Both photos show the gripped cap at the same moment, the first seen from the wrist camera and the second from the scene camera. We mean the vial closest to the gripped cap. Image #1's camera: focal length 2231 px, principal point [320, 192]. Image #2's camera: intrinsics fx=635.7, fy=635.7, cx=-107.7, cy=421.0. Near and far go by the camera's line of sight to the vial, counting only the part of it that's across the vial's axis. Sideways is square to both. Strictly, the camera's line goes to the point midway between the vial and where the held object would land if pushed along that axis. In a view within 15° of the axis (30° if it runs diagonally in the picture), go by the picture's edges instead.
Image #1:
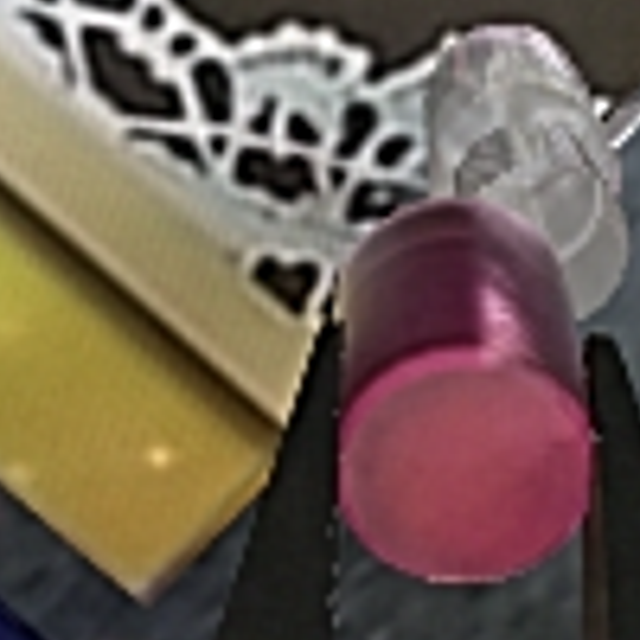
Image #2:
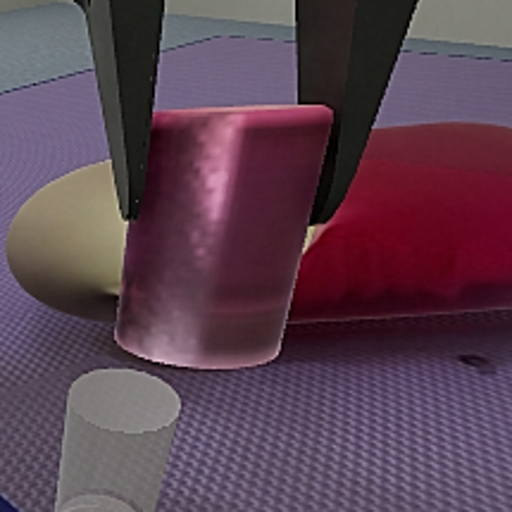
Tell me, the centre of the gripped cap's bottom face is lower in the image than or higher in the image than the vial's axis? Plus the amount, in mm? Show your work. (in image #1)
Leading end at [453, 305], vial at [543, 246]
Gap along the axis ≈ 6.2 mm
Pushed straight on, it lands at [451, 286]
Its miss has a component of 40.9 px toward the bottom of the picture
Scale that way ≈ 13.24 px/mm
Offset = 40.9 / 13.24 = 3.1 mm
Final answer: 3.1 mm lower

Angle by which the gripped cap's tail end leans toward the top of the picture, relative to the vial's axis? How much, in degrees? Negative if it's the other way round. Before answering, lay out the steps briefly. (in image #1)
Leading end at [453, 305]
20 mm back along its center line: [463, 444]
If it were straight, that would be at [461, 376]
The difference has a component of 70.4 px toward the bottom of the picture
At about 15.4 px/mm, that's 70.4 / 15.4 = 4.6 mm
Its tail end leans asin(4.6 / 20) = 13° that way, so its leading end points toward the top of the picture
Final answer: -13
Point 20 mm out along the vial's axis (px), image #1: [563, 306]
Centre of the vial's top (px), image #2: [123, 398]
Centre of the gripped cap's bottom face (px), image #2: [193, 341]
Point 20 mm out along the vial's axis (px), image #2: [153, 234]
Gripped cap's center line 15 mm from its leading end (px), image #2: [217, 201]
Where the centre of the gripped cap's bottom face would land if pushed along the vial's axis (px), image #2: [182, 386]
